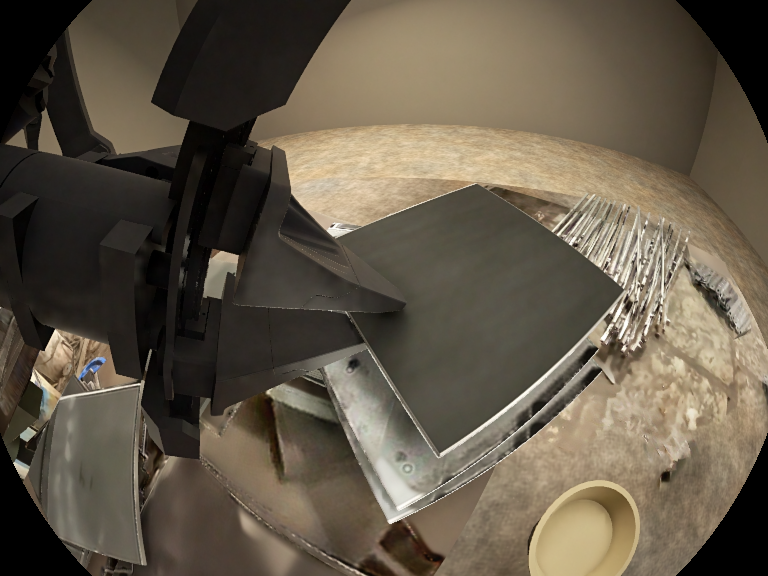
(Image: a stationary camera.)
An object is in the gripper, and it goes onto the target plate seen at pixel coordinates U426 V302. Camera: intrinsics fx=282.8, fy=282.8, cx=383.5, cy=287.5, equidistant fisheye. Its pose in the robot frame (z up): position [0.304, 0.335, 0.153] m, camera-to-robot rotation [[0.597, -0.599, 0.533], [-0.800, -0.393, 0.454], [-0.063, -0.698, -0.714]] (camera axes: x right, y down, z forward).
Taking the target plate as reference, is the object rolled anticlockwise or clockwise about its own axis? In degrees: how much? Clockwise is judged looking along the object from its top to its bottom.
0 degrees

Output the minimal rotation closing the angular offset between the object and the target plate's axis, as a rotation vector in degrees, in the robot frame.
[1, 4, 0]

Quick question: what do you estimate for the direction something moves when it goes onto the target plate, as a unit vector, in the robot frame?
[0.00, 0.00, -1.00]

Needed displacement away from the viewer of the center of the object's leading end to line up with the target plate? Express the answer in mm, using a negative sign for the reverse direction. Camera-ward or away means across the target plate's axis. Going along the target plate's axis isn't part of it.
-8.9

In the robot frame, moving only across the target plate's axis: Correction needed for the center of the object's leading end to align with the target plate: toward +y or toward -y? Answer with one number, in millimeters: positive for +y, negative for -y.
14.9

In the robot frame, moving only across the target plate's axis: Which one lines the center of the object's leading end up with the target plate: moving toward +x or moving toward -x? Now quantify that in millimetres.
-x, 15.6 mm

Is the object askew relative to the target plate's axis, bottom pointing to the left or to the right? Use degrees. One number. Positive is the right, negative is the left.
2

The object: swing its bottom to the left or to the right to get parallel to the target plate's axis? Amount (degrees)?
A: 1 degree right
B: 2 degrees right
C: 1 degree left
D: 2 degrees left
D

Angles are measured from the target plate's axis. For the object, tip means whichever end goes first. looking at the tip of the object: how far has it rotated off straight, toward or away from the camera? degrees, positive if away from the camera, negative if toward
+4°

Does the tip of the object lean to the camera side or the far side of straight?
It leans to the far side, by 4°.

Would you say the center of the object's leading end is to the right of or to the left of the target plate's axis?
right

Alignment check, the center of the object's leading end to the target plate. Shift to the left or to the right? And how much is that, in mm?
left, 19.6 mm
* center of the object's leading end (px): [469, 272]
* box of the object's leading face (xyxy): [312, 187, 623, 459]
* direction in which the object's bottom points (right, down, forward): [0.11, 0.66, 0.74]
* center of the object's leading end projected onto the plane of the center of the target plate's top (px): [465, 295]
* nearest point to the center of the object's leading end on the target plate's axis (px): [428, 278]
